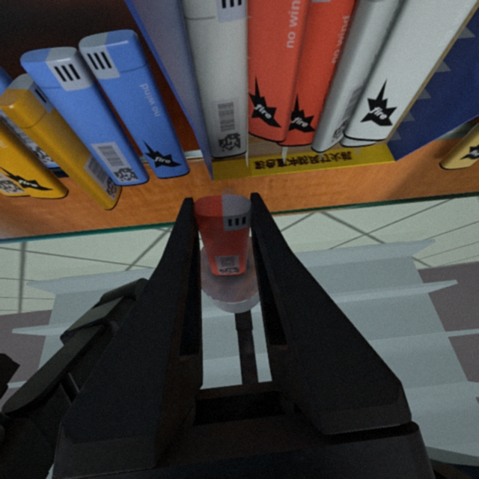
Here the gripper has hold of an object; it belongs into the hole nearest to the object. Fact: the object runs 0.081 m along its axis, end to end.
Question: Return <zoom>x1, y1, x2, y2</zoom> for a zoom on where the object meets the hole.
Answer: <zoom>170, 210, 270, 310</zoom>
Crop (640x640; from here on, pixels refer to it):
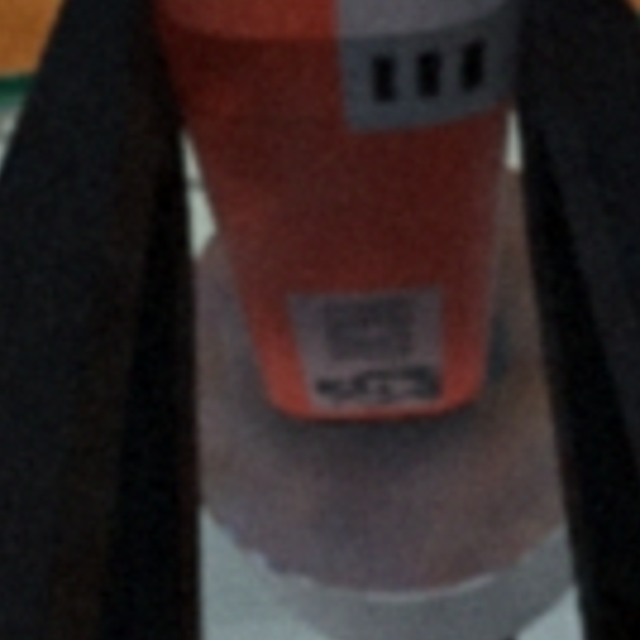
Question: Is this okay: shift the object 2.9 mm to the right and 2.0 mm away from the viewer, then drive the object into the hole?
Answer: Not yet. Tilt the object's back end 3° to the left, pivoting on its leading end. Then make that move, and guide it straight in.
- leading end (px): (375, 374)
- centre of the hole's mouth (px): (396, 354)
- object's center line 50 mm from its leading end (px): (356, 178)
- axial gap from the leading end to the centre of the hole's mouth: 0.9 mm
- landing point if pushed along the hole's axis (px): (376, 377)
